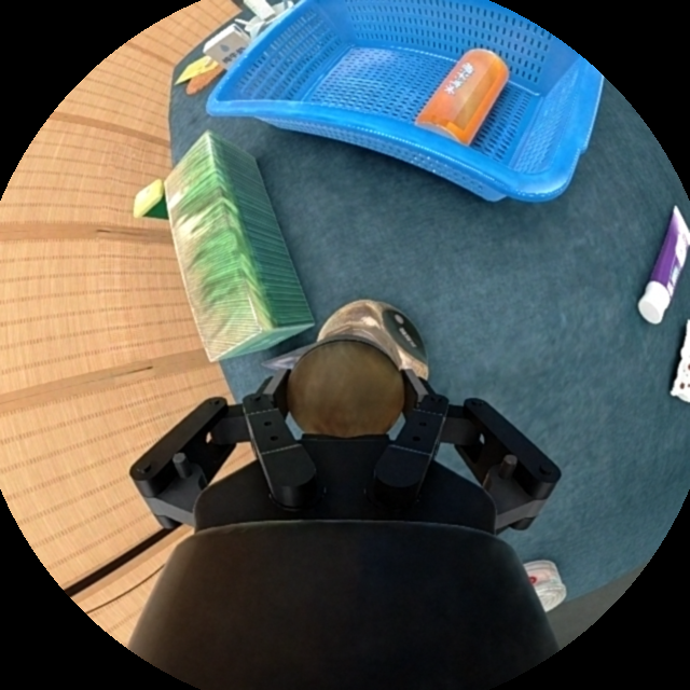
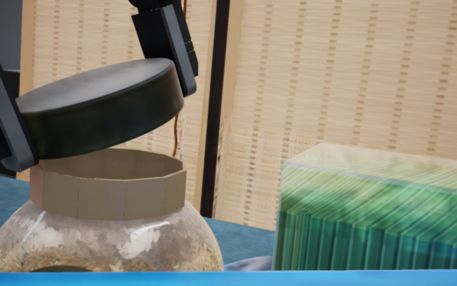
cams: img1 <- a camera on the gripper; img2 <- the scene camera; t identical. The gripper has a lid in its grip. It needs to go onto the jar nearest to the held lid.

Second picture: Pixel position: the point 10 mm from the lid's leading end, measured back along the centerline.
(96, 101)

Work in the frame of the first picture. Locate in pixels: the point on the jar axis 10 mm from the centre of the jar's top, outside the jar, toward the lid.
(348, 373)

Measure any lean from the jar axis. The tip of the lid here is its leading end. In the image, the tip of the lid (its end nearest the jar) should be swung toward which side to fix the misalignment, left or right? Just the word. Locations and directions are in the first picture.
right

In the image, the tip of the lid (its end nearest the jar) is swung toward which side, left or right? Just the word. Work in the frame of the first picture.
left

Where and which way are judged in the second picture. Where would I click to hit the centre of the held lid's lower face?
(104, 124)

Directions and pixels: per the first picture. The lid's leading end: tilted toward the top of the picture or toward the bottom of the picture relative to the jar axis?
Up

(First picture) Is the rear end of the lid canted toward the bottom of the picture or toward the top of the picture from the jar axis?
Down

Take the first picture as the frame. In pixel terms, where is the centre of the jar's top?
(353, 370)

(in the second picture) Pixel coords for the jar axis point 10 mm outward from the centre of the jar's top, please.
(113, 136)

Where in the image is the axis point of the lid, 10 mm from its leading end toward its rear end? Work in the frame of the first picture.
(345, 394)

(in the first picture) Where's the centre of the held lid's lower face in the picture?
(345, 387)

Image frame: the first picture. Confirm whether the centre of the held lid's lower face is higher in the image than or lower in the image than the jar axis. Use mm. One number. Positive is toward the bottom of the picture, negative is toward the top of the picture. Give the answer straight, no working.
8

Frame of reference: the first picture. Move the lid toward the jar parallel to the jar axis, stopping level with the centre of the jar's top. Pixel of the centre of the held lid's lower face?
(352, 381)

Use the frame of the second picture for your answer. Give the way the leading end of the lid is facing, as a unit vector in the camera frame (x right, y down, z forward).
[0.23, 0.91, 0.34]

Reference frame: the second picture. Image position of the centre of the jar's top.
(112, 161)

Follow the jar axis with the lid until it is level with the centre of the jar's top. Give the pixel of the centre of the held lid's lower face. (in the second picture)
(103, 157)

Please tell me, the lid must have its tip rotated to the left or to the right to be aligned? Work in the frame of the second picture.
To the left.
